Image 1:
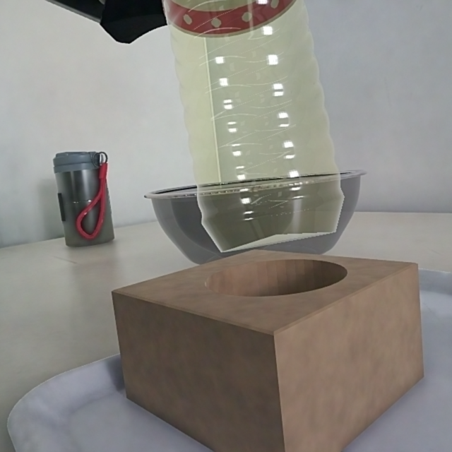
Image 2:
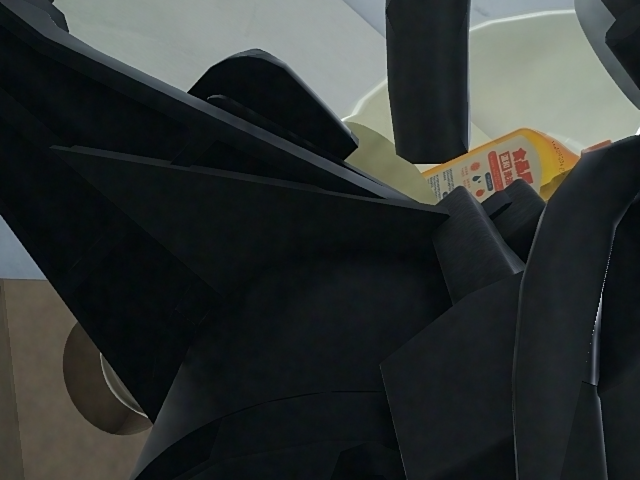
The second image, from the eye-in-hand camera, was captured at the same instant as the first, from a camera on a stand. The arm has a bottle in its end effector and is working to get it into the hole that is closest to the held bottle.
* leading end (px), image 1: (277, 242)
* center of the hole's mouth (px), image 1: (274, 275)
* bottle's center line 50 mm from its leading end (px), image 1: (254, 116)
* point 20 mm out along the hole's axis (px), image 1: (269, 225)
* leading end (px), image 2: (153, 361)
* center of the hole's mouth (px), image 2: (123, 367)
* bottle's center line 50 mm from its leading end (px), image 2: (216, 320)
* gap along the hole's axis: 13.7 mm
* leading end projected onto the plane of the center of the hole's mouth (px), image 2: (132, 369)
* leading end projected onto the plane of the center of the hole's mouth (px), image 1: (280, 277)
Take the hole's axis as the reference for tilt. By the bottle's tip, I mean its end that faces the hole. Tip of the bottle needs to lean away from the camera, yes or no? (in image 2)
No
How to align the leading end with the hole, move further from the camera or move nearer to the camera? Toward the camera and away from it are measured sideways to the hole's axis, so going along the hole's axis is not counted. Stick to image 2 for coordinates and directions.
nearer
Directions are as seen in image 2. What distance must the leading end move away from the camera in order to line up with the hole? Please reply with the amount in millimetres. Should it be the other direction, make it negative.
-3.9
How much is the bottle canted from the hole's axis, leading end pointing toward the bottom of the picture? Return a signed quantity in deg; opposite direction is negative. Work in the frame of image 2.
7
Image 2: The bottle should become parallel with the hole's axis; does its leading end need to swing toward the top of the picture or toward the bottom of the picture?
up
